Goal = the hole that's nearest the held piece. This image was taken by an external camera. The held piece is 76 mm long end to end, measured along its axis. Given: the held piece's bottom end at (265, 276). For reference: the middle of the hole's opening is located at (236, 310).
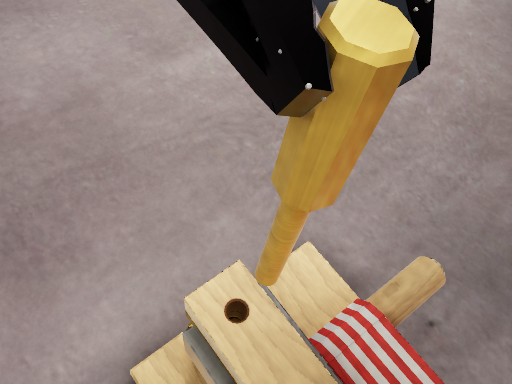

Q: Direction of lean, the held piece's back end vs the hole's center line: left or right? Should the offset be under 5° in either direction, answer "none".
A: none

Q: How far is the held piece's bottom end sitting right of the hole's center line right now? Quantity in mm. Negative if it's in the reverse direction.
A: +5.4

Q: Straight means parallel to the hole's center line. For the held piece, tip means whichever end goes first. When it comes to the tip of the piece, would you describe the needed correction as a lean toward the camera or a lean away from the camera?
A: Away

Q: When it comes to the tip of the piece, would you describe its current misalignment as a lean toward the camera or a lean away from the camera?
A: Toward
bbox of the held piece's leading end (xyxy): [253, 265, 277, 288]
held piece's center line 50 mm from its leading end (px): (316, 157)
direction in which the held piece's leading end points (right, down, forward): [-0.14, 0.54, 0.83]
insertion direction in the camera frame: [-0.09, 0.50, 0.86]
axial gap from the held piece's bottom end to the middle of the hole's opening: 31.4 mm
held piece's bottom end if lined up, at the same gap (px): (243, 275)
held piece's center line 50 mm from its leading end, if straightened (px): (300, 169)
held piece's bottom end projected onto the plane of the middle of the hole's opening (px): (254, 311)
